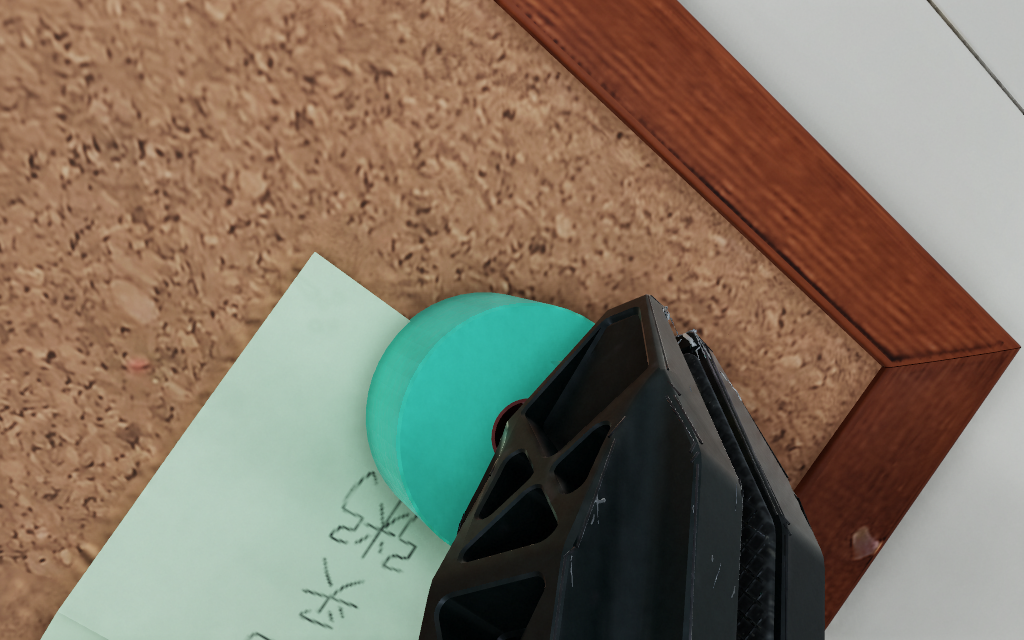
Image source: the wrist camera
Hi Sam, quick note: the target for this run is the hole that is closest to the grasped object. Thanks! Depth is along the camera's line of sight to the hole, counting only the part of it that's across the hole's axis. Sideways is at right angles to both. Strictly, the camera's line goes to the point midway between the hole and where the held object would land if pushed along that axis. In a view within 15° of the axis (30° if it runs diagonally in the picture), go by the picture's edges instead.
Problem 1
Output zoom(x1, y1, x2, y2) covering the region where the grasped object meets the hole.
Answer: zoom(440, 180, 750, 490)
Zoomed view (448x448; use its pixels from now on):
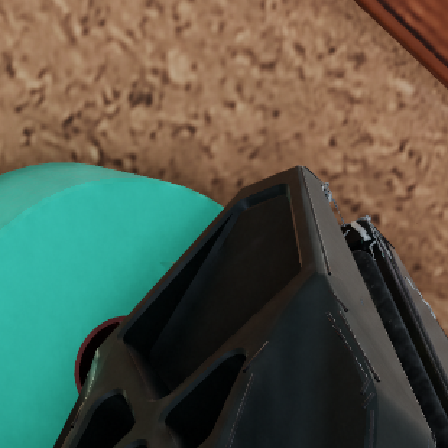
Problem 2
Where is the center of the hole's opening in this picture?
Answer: (125, 369)
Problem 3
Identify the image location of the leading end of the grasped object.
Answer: (159, 262)
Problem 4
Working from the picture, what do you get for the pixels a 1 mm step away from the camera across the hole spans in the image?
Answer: 10.5
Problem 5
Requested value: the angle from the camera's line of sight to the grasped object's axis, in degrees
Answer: 33 deg
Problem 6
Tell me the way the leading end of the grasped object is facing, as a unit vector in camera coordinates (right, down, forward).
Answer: [-0.48, -0.15, 0.86]
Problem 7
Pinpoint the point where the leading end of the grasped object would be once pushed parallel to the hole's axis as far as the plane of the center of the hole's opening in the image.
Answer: (145, 257)
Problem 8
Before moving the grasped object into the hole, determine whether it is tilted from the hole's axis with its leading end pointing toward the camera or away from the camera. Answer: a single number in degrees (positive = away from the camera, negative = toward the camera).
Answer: -10
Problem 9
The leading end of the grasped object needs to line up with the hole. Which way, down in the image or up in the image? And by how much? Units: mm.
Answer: Down, 9.7 mm
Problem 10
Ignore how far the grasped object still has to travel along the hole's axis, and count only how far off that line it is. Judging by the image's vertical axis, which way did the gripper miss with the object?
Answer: Up
